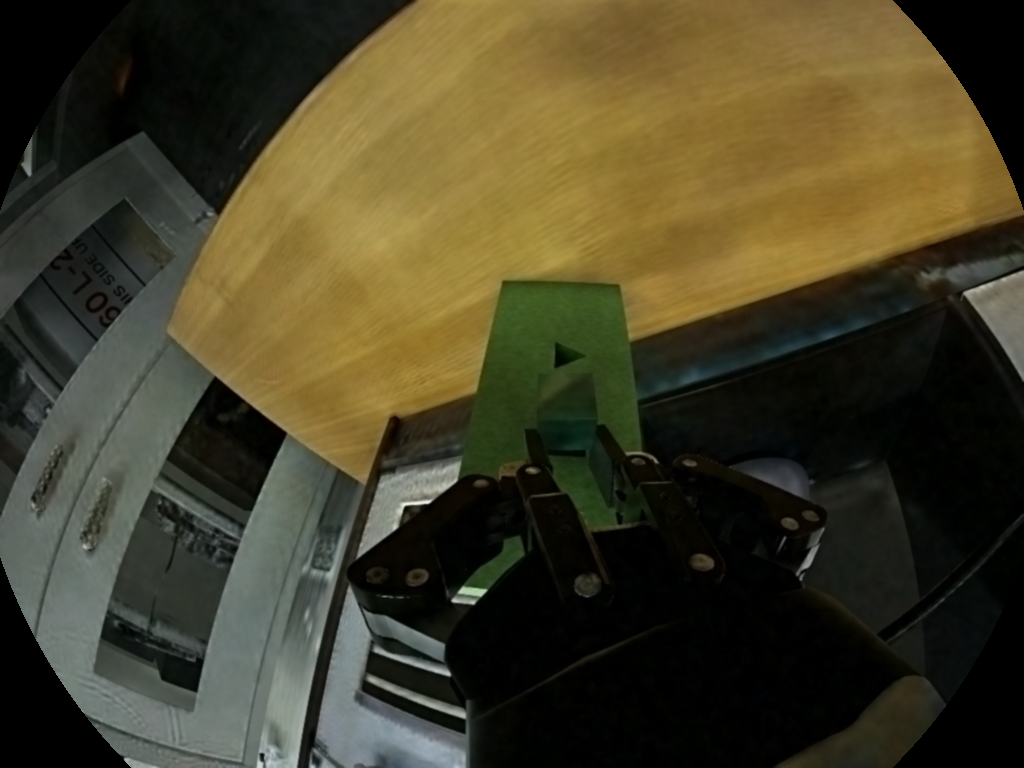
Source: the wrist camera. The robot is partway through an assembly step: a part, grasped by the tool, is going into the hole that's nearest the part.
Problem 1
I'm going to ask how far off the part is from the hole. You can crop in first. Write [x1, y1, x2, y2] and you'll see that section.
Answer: [480, 360, 630, 510]
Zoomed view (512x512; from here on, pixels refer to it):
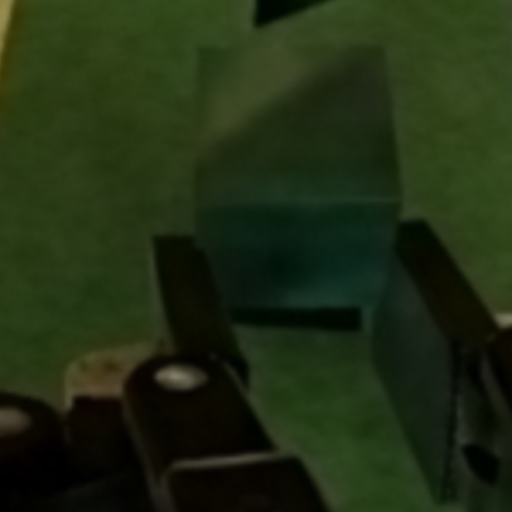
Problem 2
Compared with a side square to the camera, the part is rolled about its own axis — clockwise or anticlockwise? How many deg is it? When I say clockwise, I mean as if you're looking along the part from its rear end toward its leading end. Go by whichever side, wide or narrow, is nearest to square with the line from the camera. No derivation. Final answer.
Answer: 5.5° anticlockwise
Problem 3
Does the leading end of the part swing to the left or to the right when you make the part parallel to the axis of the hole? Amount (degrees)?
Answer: 0.2° left
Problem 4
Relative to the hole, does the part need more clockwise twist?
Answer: Yes.
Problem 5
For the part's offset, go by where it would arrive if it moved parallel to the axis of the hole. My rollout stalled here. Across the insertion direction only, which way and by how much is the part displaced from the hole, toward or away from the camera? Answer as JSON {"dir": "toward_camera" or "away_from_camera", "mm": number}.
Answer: {"dir": "toward_camera", "mm": 8.6}
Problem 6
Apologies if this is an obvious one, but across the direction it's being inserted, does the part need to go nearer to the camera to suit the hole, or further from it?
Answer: further
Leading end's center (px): [286, 231]
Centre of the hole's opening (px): [282, 250]
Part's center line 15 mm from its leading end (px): [291, 168]
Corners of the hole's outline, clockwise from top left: [200, 173], [370, 182], [370, 331], [186, 322]
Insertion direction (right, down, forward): [0.07, 0.64, 0.76]
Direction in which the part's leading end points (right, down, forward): [0.07, 0.65, 0.76]
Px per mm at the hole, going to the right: 6.4
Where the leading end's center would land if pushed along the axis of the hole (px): [281, 297]
